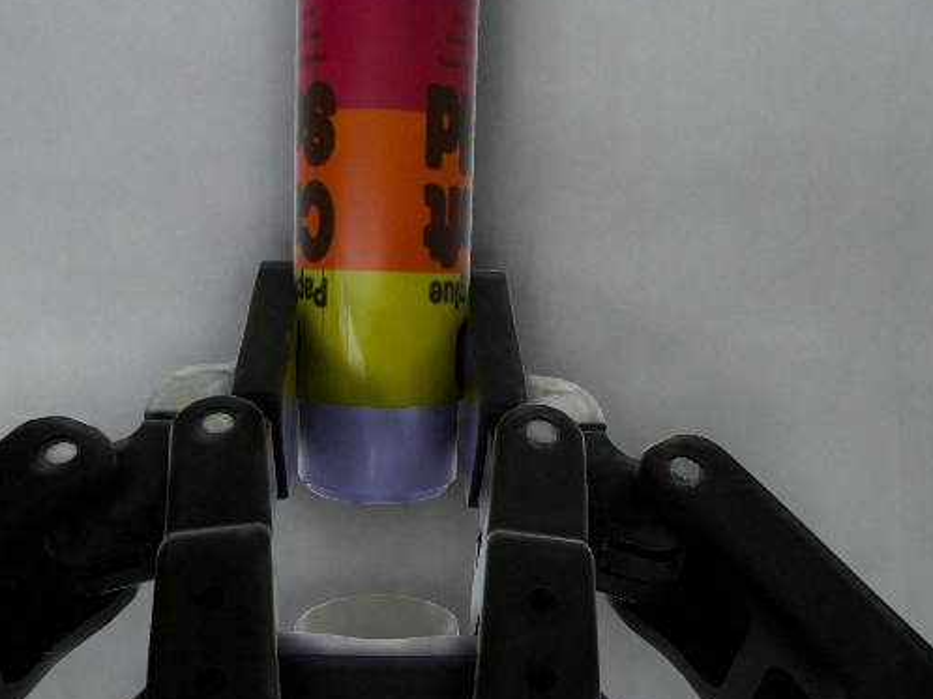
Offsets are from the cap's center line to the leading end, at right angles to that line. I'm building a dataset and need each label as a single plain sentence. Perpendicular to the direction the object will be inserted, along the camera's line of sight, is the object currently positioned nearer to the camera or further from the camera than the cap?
It is positioned nearer to the camera.
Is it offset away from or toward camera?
Toward
